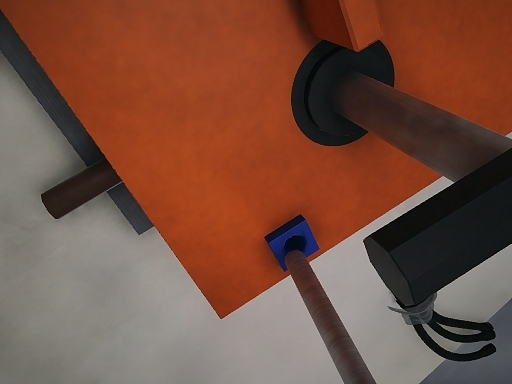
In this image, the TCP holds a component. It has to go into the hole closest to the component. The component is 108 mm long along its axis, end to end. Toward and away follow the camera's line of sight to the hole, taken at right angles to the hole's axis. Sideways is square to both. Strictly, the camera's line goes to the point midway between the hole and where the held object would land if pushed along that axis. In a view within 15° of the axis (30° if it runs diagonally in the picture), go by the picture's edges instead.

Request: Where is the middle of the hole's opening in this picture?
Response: (295, 246)
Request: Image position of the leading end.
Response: (292, 254)
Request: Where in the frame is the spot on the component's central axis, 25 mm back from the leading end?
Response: (314, 296)
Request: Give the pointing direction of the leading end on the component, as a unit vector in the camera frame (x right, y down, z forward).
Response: [-0.24, -0.47, 0.85]
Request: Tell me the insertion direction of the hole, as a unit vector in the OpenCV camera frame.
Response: [-0.37, -0.43, 0.83]
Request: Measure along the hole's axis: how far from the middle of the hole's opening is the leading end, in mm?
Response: 3 mm
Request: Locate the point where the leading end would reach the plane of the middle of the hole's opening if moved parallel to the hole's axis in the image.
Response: (288, 249)
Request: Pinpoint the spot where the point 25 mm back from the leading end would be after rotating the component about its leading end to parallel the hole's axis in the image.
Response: (323, 292)
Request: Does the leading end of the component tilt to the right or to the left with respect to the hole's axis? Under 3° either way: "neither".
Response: right
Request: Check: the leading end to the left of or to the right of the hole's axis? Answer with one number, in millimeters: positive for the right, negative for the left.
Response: -3
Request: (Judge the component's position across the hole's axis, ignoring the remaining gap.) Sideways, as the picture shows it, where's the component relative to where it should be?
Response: Too far left
